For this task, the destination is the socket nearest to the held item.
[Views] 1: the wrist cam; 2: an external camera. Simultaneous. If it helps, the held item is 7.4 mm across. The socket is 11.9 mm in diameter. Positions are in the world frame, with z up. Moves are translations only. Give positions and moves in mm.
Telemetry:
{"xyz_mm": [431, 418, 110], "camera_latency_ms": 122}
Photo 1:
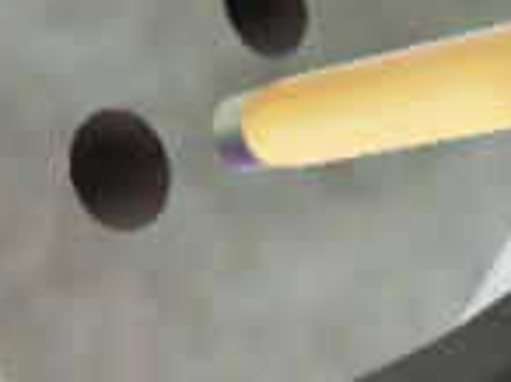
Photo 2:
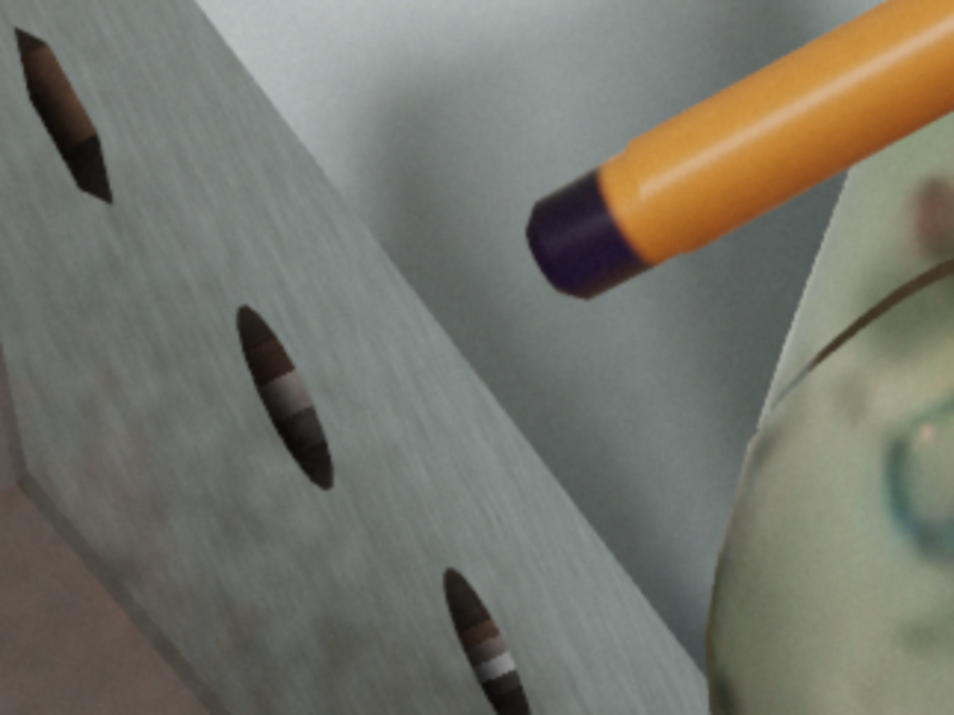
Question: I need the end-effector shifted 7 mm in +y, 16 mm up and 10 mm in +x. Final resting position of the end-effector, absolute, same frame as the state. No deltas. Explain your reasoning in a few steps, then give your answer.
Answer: Now at [431, 418, 110]
Move by [10, 7, 16]
x: 431 + 10 = 441
y: 418 + 7 = 425
z: 110 + 16 = 126
Answer: [441, 425, 126]
